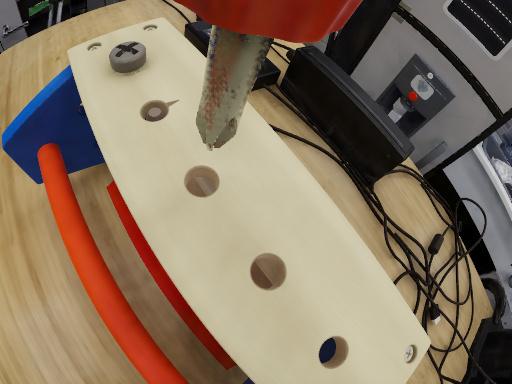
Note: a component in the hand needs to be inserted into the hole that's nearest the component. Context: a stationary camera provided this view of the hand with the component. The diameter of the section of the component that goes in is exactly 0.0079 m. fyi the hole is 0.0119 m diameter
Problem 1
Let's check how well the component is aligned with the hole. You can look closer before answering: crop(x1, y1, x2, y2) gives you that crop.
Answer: crop(100, 50, 280, 230)
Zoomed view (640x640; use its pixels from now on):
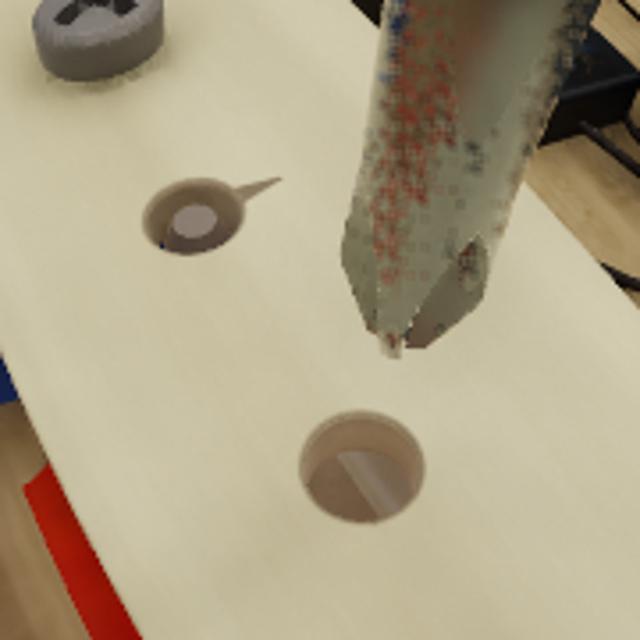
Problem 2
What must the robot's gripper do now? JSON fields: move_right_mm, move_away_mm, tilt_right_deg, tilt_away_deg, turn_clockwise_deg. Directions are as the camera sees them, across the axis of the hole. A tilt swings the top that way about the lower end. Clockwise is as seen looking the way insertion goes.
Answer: {"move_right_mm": -1.7, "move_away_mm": -3.2, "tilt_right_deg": -2, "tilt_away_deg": 9, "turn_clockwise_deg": 0}
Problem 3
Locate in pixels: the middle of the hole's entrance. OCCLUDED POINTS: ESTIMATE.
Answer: (362, 465)
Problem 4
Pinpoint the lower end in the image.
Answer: (397, 335)
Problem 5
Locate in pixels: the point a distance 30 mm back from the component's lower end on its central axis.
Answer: (456, 112)
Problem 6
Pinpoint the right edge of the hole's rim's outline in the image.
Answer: (420, 472)
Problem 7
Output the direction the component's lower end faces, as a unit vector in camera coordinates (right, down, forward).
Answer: [-0.27, 0.25, 0.93]
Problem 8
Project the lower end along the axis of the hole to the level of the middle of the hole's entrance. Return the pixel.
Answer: (382, 439)
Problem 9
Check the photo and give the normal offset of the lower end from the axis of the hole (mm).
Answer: 4 mm
